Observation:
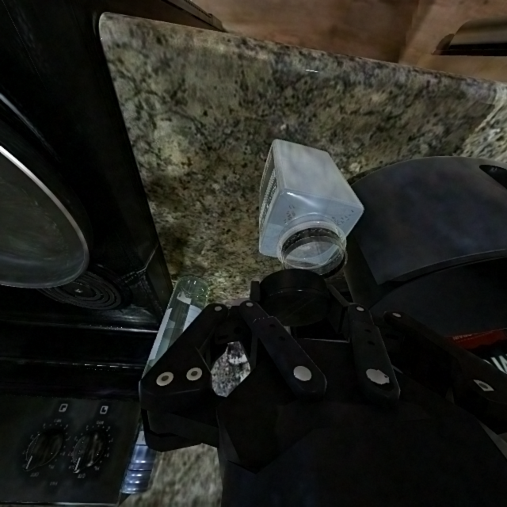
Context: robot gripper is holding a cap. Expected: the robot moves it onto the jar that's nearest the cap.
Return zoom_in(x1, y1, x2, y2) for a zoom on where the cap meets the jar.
zoom_in(210, 190, 370, 350)
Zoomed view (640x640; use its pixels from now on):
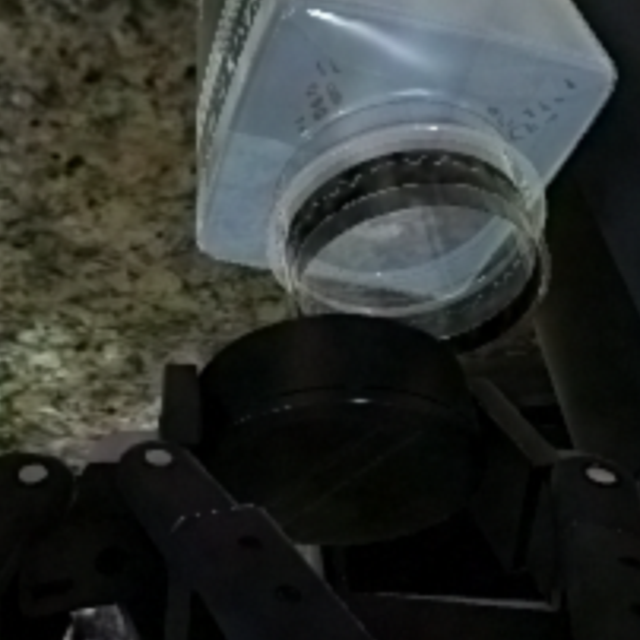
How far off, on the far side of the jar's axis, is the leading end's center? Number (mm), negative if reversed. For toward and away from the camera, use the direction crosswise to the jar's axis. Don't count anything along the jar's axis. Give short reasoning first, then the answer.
Leading end at (326, 398), jar at (416, 294)
Gap along the axis ≈ 8.7 mm
Pushed straight on, it lands at (321, 363)
Its miss has a component of 54.1 px away from the camera
Scale that way ≈ 3.08 px/mm
Offset = 54.1 / 3.08 = 17.6 mm
Answer: 17.6
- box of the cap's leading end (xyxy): [193, 311, 464, 466]
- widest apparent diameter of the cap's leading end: 273 px
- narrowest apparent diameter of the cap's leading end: 154 px
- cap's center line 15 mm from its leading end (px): (334, 464)
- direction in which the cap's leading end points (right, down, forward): [0.03, -0.71, 0.70]
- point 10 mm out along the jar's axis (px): (426, 335)
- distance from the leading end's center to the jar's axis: 27.2 mm
